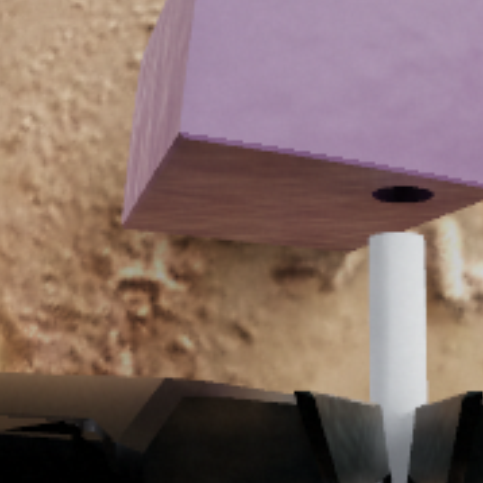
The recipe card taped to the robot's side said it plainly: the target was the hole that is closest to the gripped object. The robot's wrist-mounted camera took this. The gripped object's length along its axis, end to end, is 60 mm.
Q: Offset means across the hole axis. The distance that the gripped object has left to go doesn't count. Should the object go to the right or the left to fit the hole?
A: It should go to the right.

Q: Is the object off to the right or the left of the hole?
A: It's off to the left.

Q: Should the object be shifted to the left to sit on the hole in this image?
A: No

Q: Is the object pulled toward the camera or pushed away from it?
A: pulled

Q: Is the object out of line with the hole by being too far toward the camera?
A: Yes

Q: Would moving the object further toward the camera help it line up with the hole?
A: No
